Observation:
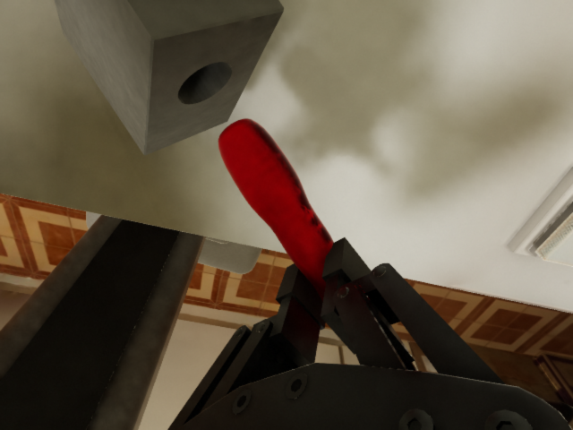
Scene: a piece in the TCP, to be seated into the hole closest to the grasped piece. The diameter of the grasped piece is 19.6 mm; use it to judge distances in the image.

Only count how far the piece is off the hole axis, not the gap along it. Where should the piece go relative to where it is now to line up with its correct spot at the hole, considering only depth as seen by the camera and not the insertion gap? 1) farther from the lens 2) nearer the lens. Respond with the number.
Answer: 2
